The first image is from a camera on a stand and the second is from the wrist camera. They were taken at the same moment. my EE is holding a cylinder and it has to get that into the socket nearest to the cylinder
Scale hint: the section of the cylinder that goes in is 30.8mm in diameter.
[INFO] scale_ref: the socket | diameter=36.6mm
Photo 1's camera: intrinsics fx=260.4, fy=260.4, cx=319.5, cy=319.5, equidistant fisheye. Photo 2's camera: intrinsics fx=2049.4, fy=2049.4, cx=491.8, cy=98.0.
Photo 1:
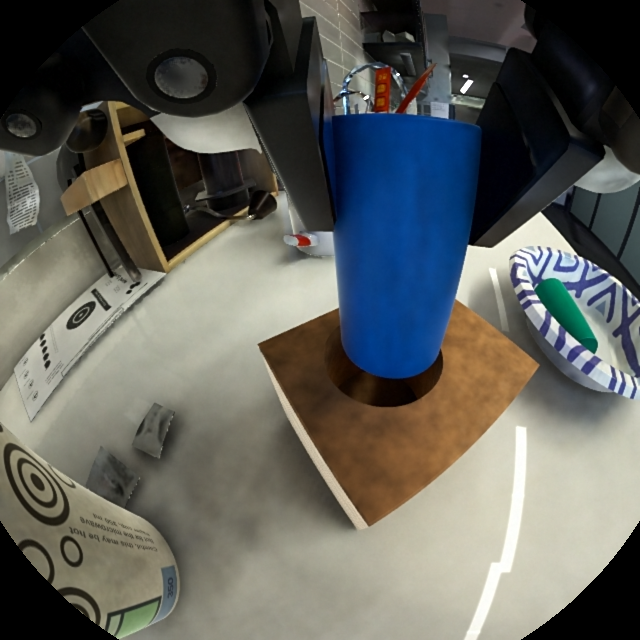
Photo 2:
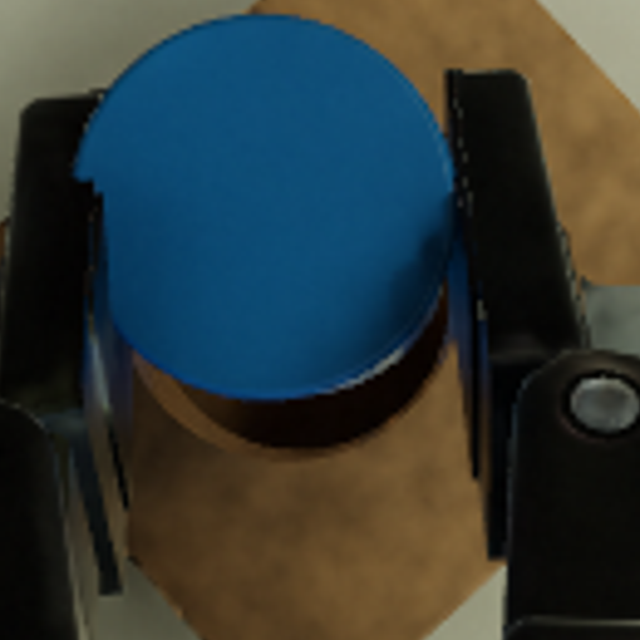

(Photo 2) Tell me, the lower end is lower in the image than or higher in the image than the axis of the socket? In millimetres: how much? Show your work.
Lower end at [305, 249], socket at [289, 288]
Gap along the axis ≈ 2.3 mm
Pushed straight in, it lands at [305, 250]
Its miss has a component of 37.6 px up in the image
Scale that way ≈ 9.3 px/mm
Offset = 37.6 / 9.3 = 4.0 mm
Final answer: 4.0 mm higher
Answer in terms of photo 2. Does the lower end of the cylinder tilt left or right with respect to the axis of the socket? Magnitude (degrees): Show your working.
Lower end at [305, 249]
50 mm back along its center line: [281, 204]
If it were straight, that would be at [284, 210]
The difference has a component of 2.5 px left
At about 12.15 px/mm, that's 2.5 / 12.15 = 0.2 mm
Its upper end leans asin(0.2 / 50) = 0° that way
Final answer: 0 degrees
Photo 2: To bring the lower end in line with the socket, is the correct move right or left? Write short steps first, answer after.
Lower end at [305, 249], socket at [289, 288]
Gap along the axis ≈ 2.3 mm
Pushed straight in, it lands at [305, 250]
Its miss has a component of 15.4 px right
Scale that way ≈ 9.32 px/mm
Offset = 15.4 / 9.32 = 1.7 mm
Final answer: left
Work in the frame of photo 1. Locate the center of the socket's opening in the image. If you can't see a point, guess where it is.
[384, 352]
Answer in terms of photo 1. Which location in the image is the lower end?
[390, 338]
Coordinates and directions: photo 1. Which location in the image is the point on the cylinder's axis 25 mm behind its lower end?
[399, 266]
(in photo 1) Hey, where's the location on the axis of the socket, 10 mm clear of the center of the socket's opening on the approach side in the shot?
[387, 329]
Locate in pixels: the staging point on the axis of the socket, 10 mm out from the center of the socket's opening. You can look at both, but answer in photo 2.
[285, 283]
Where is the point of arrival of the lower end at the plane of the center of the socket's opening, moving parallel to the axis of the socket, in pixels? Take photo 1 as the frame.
[390, 343]
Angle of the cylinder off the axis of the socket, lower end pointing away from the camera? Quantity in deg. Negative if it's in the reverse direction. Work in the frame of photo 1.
-1
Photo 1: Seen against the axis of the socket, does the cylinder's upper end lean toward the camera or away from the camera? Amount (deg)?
1 degree away
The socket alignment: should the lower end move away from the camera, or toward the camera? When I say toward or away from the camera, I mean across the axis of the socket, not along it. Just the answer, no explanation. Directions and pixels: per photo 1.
toward
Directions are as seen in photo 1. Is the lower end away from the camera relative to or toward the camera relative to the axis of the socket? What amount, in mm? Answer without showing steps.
4.1 mm away
